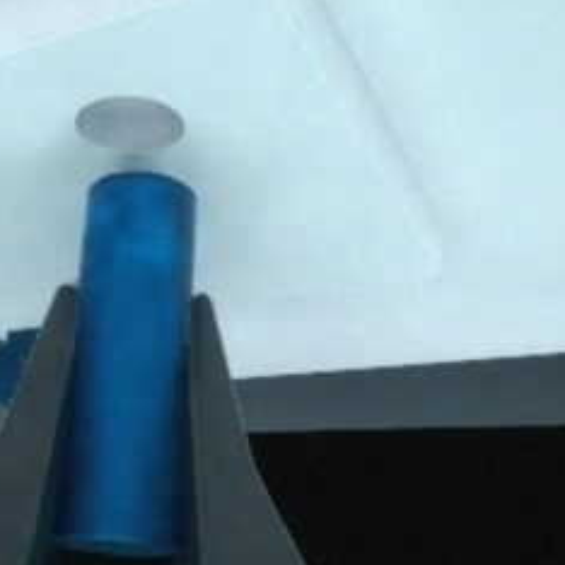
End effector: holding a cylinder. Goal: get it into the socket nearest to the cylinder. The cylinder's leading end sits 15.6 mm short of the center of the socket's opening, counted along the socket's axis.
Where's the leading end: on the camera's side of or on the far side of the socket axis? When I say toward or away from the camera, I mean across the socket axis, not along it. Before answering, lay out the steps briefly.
Leading end at (142, 197), socket at (129, 126)
Gap along the axis ≈ 15.6 mm
Pushed straight in, it lands at (147, 102)
Its miss has a component of 25.1 px towards the camera
Scale that way ≈ 3.45 px/mm
Offset = 25.1 / 3.45 = 7.3 mm
Answer: camera's side
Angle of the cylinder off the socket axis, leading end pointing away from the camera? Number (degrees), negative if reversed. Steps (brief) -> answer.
If it were straight, the cylinder would be seen about 64° from end-on
It's seen about 61° from end-on
Its back end leans 64 - 61 = 3° towards the camera, so its leading end points away from the camera
Answer: 3
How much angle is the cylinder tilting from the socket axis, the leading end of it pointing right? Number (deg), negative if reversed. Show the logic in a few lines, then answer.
Leading end at (142, 197)
30 mm back along its center line: (127, 397)
If it were straight, that would be at (129, 399)
The difference has a component of 2.5 px left
At about 7.5 px/mm, that's 2.5 / 7.5 = 0.3 mm
Its back end leans asin(0.3 / 30) = 1° that way, so its leading end points right
Answer: 1
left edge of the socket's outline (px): (75, 123)
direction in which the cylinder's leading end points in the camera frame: [0.08, -0.93, 0.35]
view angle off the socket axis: 60°
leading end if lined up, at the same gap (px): (123, 217)
